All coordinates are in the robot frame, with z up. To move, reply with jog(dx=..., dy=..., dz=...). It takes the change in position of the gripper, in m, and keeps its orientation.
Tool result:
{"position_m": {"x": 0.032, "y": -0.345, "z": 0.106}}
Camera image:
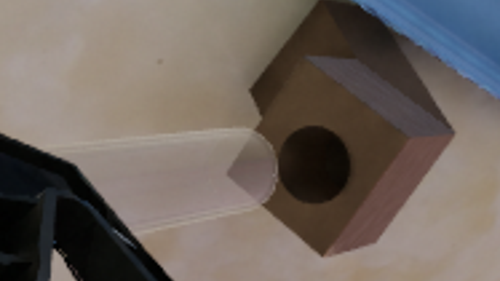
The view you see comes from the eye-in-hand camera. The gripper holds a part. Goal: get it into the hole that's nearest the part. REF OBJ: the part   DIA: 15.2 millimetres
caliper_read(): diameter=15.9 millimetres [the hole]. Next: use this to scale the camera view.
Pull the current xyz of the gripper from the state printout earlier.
{"x": 0.032, "y": -0.345, "z": 0.106}
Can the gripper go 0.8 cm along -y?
jog(dx=0.000, dy=-0.008, dz=0.000)
